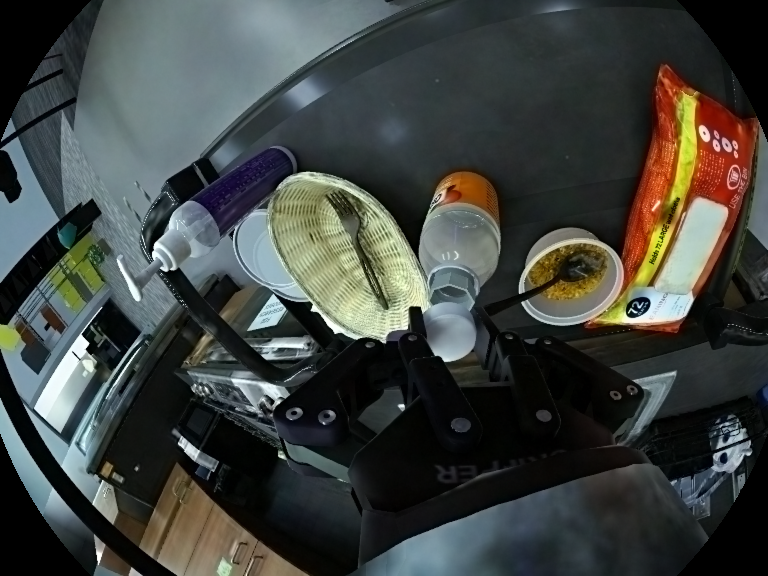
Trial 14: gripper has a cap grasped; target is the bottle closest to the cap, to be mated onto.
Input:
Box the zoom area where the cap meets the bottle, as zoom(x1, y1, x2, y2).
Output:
zoom(380, 260, 500, 380)
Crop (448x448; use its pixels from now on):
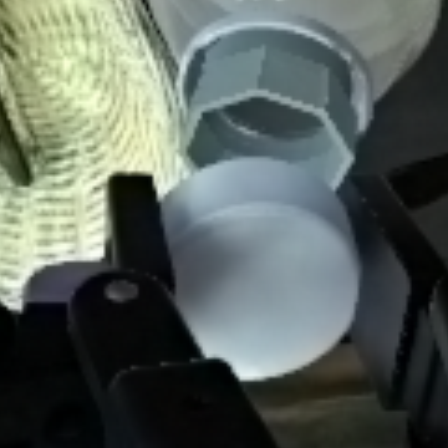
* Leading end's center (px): [246, 247]
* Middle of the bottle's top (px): [265, 156]
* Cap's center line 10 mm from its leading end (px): [252, 285]
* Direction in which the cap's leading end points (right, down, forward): [0.09, -0.47, 0.88]
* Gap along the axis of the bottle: 0.0102 m
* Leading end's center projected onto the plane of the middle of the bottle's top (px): [254, 200]
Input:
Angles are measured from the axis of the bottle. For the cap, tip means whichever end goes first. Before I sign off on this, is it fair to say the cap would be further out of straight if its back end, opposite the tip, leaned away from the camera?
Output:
No
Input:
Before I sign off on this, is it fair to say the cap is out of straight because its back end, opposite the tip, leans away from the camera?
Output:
No
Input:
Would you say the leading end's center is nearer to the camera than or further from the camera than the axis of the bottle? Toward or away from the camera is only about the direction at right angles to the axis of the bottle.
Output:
Further
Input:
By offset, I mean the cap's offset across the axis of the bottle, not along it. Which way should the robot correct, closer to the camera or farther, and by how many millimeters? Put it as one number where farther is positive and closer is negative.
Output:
-10.8 mm
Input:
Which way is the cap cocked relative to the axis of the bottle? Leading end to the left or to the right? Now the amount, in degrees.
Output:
Left, 10.9 degrees
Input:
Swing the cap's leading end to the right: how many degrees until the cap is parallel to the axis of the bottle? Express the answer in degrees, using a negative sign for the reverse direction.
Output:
+10.9
